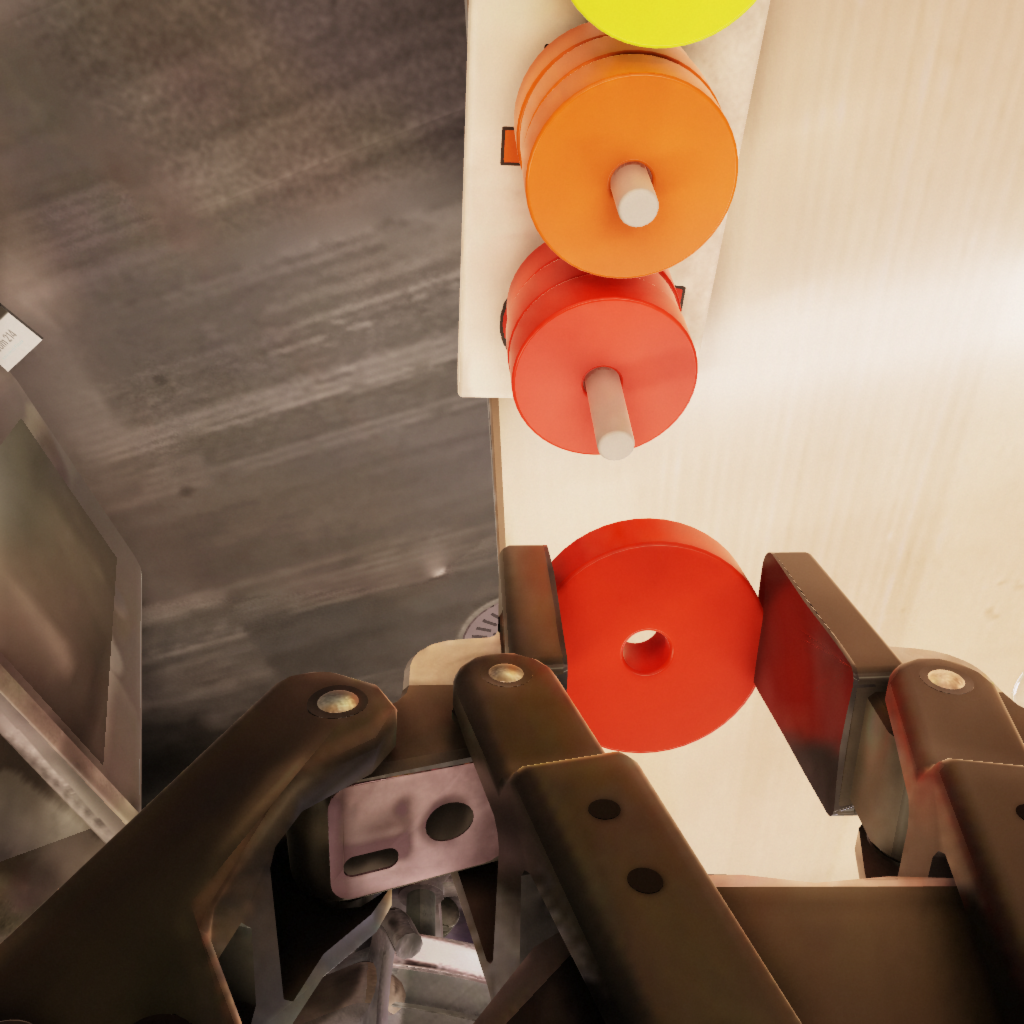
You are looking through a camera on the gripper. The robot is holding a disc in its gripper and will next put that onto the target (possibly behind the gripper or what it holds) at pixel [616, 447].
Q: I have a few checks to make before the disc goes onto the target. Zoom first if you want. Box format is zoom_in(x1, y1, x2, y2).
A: zoom_in(460, 330, 920, 790)
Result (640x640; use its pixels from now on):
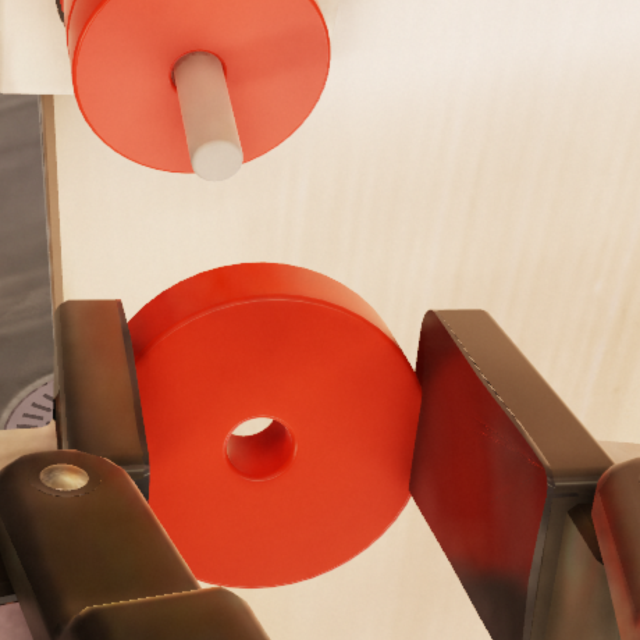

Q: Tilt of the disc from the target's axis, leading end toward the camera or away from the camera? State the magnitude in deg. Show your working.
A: If it were straight, the disc would be seen about 47° from end-on
It's seen about 29° from end-on
Its rear end leans 47 - 29 = 18° toward the camera, so its leading end points away from the camera
Answer: away, 18 degrees

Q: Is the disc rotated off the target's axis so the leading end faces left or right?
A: left

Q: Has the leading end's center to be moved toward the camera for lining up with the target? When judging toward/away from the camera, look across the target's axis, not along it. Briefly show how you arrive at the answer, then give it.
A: Leading end at (249, 406), target at (218, 162)
Gap along the axis ≈ 35.2 mm
Pushed straight on, it lands at (211, 218)
Its miss has a component of 52.7 px away from the camera
Scale that way ≈ 5.88 px/mm
Offset = 52.7 / 5.88 = 9.0 mm
Answer: yes

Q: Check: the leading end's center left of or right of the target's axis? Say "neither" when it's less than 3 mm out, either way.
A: neither

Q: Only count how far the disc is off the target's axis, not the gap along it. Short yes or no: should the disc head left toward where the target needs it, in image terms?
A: No

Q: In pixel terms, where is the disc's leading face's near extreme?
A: (215, 265)

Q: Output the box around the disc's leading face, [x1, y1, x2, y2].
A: [92, 260, 405, 541]

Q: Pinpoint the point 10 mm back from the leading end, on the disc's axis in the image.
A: (264, 448)

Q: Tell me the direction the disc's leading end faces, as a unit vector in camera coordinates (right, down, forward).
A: [-0.05, -0.37, 0.93]

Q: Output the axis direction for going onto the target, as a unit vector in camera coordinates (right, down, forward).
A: [-0.05, -0.64, 0.76]
